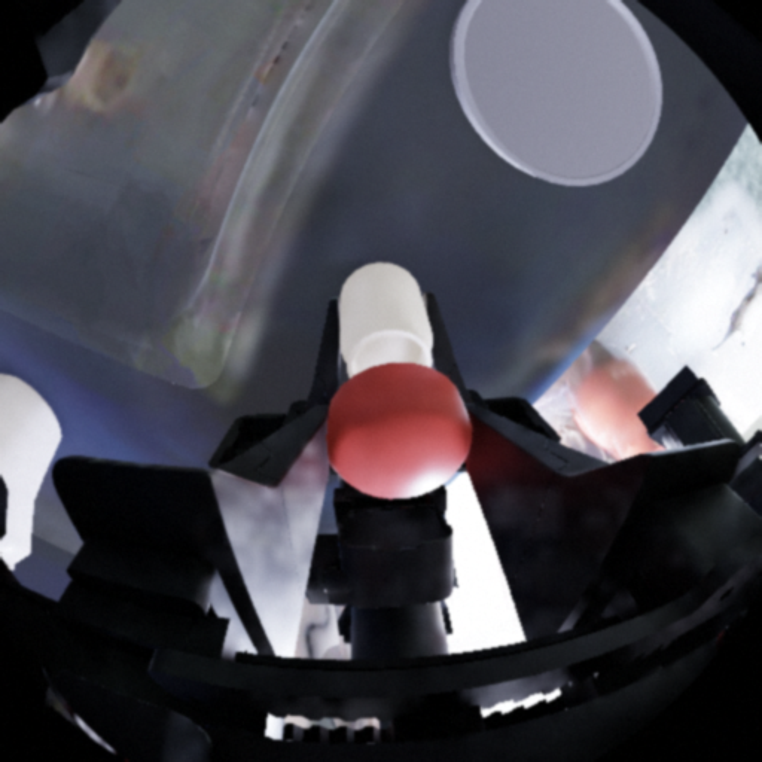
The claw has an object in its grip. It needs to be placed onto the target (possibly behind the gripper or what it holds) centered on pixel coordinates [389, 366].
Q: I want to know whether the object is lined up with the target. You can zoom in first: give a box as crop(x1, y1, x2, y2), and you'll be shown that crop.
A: crop(240, 210, 570, 540)
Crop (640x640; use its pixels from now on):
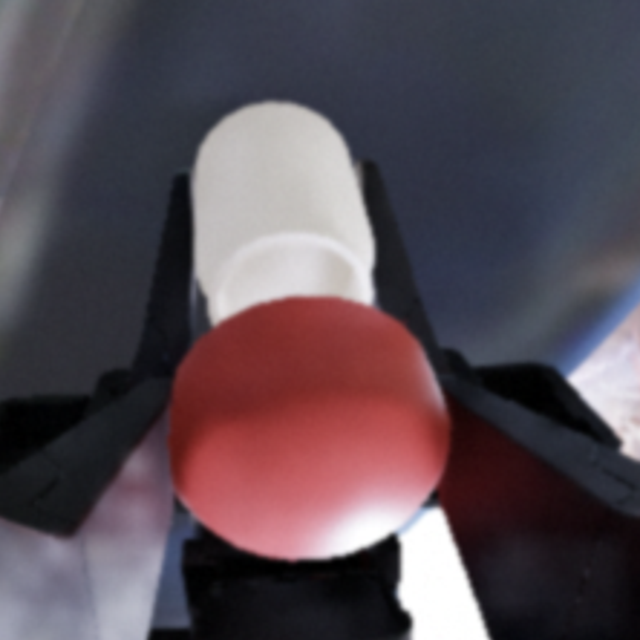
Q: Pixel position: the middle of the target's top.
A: (290, 303)
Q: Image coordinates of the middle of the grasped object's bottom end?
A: (303, 408)
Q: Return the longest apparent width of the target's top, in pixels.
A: 166
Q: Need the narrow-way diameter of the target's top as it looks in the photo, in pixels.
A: 129
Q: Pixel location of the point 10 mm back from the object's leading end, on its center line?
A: (309, 452)
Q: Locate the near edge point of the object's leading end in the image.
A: (288, 296)
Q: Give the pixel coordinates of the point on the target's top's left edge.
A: (207, 314)
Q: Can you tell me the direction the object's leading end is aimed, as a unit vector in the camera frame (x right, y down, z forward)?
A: [-0.06, -0.57, 0.82]
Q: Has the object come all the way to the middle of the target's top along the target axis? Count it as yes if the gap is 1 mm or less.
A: No
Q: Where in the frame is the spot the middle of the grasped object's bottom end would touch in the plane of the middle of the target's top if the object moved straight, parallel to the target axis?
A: (285, 272)
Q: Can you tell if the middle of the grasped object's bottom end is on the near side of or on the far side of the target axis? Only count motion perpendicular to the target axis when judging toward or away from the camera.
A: Near side
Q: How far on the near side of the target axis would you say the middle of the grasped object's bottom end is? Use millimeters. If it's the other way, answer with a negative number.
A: 7.8
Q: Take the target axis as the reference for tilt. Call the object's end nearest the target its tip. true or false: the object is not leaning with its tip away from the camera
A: false
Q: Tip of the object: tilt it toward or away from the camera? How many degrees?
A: Toward, 5.5°
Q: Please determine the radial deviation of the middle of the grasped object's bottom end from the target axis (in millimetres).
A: 7.8
